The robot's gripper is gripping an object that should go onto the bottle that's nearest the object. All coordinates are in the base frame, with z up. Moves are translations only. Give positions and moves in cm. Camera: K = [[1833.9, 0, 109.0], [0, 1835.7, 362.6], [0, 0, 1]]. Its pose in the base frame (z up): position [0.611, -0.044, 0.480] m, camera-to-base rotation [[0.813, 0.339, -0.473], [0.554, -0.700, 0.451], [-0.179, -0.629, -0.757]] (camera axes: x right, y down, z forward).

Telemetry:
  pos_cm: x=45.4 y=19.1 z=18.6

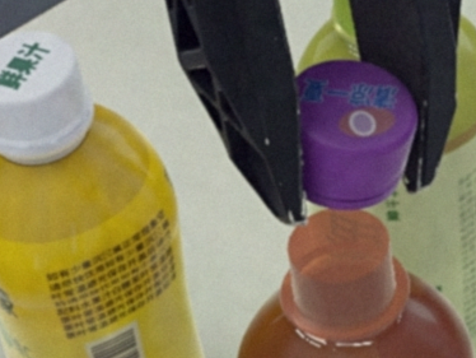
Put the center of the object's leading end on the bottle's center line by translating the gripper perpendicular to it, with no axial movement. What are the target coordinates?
x=45.1 y=19.2 z=18.6
